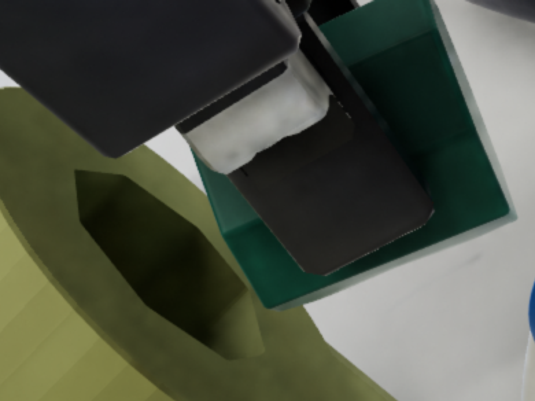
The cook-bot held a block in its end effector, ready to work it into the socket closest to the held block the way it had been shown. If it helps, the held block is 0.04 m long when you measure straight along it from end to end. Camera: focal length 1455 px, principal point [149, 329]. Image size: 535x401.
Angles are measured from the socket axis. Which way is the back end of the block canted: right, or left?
It's canted right.
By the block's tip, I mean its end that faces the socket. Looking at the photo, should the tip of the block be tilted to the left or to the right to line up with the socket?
To the right.
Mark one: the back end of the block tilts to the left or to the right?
right
